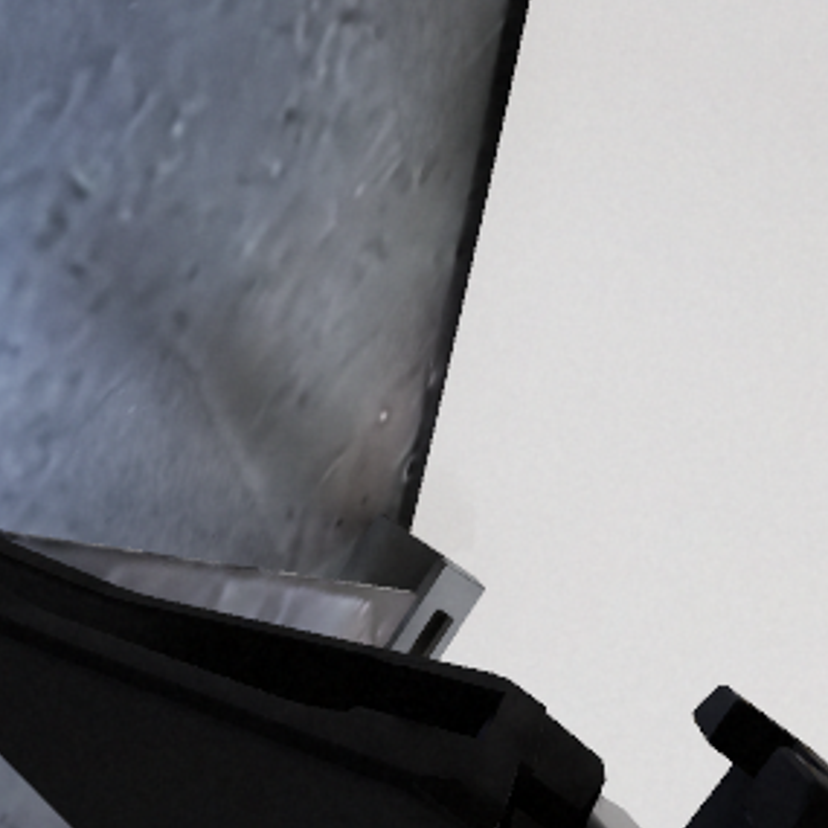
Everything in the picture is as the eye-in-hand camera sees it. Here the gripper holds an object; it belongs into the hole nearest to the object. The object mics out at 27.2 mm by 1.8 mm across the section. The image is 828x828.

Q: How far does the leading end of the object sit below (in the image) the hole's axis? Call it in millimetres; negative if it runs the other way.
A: -8.8
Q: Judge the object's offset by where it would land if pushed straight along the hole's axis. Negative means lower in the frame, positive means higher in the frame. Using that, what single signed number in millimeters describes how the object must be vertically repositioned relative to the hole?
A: -8.8 mm
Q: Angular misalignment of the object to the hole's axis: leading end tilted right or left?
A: right
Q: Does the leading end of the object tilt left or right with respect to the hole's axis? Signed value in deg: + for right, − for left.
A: 16.6
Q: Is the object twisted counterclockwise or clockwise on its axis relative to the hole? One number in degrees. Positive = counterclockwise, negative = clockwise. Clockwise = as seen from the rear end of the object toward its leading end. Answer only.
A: -0.8
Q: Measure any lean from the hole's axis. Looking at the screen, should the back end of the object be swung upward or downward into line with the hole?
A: downward
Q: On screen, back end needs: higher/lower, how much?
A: Lower, 9.4°
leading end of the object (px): (391, 630)
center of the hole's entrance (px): (417, 656)
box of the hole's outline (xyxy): [380, 607, 455, 704]
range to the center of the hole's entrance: 38.3 cm
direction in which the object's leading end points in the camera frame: [0.33, 0.01, 0.94]
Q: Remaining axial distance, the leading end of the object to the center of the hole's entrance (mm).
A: Unclear from nearly end-on: roughly 0 to 19 mm. A look from the side would settle it.
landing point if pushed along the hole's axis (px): (390, 627)
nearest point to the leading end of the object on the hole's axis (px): (418, 659)
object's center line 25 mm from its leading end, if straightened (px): (393, 645)
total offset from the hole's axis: 12.1 mm
